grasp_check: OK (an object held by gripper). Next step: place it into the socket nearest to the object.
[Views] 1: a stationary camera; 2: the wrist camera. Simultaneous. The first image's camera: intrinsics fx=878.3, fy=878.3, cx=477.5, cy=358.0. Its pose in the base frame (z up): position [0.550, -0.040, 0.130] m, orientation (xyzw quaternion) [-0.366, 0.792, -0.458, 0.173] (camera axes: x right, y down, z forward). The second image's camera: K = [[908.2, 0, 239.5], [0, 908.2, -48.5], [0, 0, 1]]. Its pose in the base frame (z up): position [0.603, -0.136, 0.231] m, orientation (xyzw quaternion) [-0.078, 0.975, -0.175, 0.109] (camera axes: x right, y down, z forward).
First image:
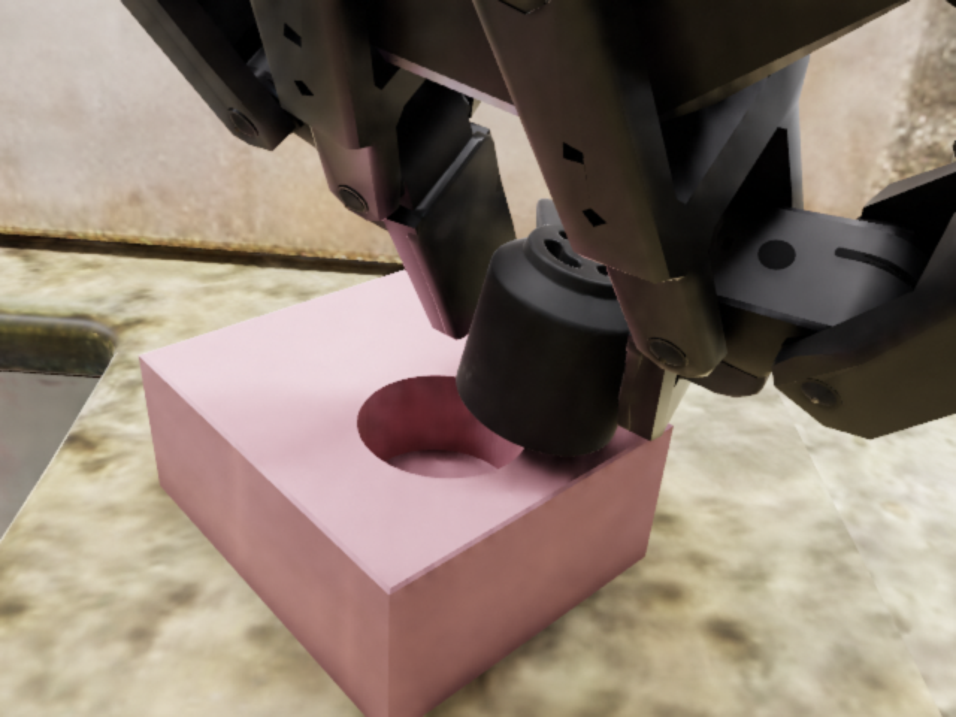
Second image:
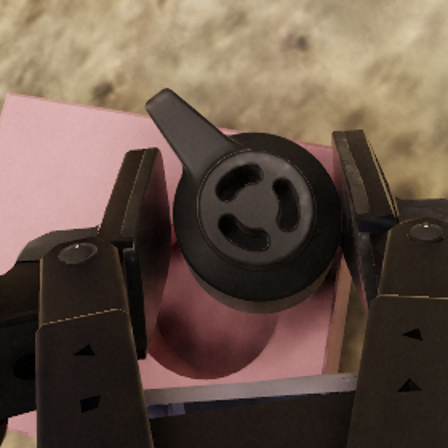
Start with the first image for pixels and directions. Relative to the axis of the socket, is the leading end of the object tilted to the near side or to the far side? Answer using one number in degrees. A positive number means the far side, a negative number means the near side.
+1
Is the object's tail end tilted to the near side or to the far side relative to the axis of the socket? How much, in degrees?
Near side, 1°
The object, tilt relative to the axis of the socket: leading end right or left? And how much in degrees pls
Left, 11°
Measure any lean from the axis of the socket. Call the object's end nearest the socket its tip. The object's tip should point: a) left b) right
b
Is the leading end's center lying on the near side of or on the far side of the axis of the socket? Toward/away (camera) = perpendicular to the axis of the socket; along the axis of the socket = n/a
Far side
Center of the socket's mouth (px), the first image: x=443, y=422
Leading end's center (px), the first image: x=536, y=400
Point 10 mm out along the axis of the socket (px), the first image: x=445, y=377
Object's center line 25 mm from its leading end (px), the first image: x=578, y=284
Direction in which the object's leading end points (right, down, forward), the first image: [-0.25, 0.81, 0.53]
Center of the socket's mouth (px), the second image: x=203, y=294
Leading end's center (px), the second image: x=258, y=234
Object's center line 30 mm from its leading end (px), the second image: x=259, y=205
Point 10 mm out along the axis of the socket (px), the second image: x=191, y=294
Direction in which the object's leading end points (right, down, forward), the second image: [0.01, 0.45, 0.89]
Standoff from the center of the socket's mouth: 5 mm
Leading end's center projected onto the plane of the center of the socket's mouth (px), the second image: x=261, y=236
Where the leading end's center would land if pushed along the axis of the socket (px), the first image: x=533, y=421
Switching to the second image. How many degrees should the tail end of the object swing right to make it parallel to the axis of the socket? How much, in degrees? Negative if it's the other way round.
-10
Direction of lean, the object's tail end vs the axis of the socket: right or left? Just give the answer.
Right
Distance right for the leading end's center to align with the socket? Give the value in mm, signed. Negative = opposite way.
-12
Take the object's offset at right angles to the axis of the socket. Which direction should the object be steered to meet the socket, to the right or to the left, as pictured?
It should be steered to the left.
